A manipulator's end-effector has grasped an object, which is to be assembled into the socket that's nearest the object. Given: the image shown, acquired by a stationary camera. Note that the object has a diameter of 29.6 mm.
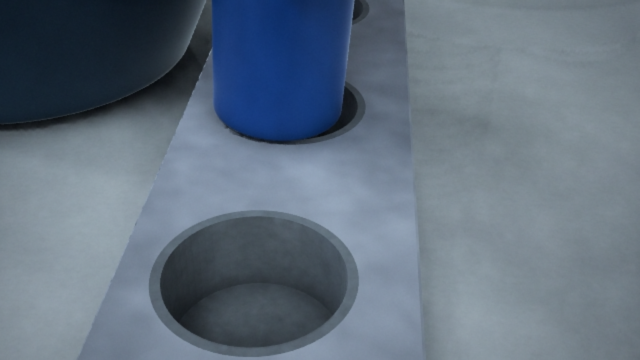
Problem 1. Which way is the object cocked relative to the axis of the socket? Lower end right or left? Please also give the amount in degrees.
left, 3°
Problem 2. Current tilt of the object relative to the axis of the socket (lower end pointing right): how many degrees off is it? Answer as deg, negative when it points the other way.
-3
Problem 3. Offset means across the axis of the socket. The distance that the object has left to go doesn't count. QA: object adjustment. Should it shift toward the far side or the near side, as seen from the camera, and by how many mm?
Far side, 3.2 mm
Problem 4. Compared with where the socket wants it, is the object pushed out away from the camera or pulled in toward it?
Pulled in
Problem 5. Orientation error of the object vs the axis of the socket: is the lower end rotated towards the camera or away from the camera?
away
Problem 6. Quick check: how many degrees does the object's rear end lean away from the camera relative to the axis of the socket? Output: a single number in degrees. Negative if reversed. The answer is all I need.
-2
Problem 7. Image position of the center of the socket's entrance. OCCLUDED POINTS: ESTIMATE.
[290, 103]
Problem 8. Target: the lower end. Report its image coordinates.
[277, 105]
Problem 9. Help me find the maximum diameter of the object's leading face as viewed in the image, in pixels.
128 px
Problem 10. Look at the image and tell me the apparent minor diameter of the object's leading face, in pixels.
69 px
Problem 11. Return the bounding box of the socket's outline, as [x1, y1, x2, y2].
[222, 71, 357, 139]
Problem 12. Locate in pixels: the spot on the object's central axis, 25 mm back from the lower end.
[283, 4]
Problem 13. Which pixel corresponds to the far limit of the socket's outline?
[290, 71]
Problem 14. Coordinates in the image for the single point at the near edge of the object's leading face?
[277, 142]
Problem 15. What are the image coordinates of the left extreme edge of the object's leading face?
[213, 102]
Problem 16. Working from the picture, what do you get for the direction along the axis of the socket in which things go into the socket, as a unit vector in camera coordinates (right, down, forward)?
[-0.03, 0.81, 0.59]
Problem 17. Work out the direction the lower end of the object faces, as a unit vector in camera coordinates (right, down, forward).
[-0.08, 0.79, 0.61]
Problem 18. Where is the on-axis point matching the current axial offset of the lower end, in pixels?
[290, 98]
